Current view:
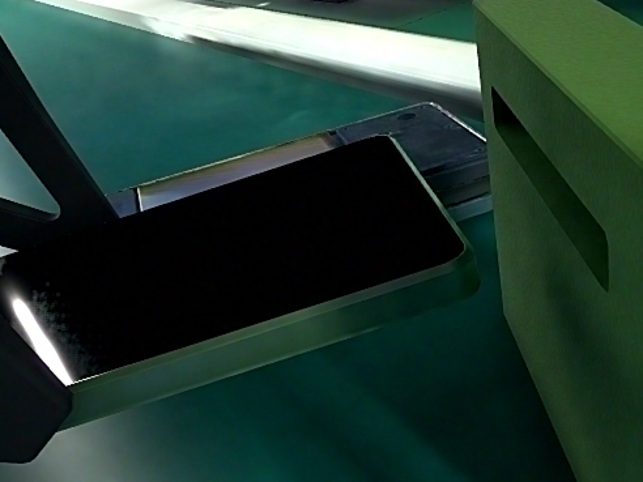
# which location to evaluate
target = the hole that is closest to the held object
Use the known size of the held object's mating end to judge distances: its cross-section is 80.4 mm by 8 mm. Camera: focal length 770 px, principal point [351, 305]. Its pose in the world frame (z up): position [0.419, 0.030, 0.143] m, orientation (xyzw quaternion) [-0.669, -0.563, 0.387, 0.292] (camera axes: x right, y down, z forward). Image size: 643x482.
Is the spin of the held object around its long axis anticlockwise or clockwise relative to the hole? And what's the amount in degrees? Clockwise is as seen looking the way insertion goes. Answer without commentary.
Anticlockwise, 4 degrees
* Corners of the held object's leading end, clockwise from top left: [391, 130], [479, 249], [488, 289], [398, 159]
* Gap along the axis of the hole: 22.8 mm
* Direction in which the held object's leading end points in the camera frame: [0.95, -0.31, -0.01]

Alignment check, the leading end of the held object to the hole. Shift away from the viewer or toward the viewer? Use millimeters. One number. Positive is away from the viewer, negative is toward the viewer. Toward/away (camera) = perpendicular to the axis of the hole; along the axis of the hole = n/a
-0.4
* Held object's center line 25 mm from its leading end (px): [316, 231]

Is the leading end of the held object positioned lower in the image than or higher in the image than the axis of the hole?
Lower

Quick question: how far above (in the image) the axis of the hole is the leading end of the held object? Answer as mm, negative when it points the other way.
-0.7

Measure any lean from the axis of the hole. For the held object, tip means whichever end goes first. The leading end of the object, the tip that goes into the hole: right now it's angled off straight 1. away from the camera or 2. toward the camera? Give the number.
1

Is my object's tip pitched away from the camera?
Yes.

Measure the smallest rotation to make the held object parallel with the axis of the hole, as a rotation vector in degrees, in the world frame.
[-5, 0, -5]
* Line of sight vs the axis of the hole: 77 degrees
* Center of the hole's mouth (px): [537, 168]

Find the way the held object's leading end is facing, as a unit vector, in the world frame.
[-0.10, 0.99, 0.08]
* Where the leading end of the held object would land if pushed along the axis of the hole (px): [537, 172]
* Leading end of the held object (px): [430, 194]

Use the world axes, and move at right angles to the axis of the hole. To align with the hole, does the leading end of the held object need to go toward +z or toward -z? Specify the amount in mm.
+z, 0.8 mm

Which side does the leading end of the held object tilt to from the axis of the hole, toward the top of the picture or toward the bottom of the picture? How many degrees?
Up, 7 degrees
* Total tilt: 7 degrees
